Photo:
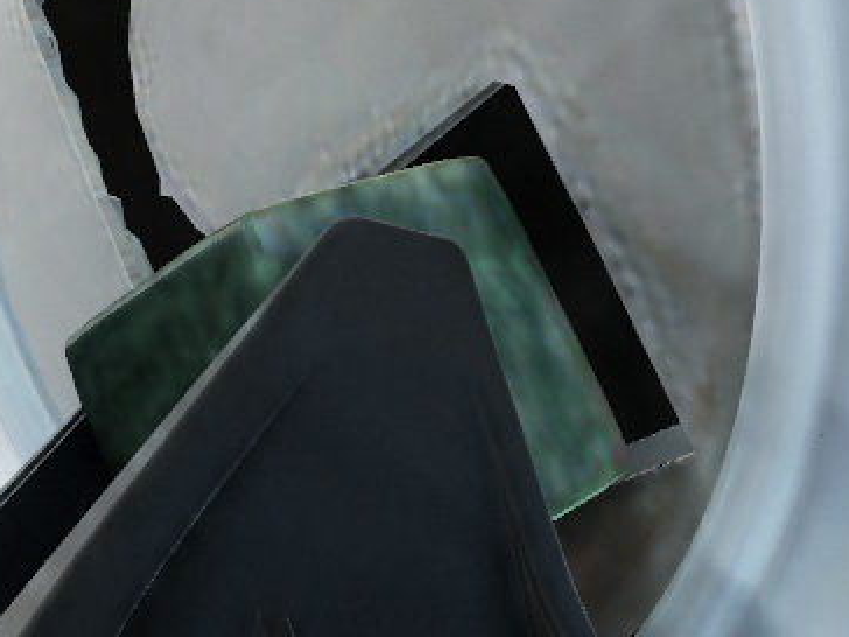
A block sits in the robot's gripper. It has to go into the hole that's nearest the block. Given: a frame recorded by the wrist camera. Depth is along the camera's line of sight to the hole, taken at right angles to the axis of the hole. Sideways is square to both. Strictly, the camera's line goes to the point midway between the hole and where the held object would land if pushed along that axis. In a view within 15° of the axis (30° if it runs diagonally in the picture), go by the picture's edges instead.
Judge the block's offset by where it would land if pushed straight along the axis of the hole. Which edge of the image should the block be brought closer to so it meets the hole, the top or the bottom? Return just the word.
top
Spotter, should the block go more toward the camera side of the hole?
Yes
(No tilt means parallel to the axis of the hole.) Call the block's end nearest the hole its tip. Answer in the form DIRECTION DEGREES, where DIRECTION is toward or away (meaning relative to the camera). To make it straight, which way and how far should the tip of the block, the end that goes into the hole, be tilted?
toward 7
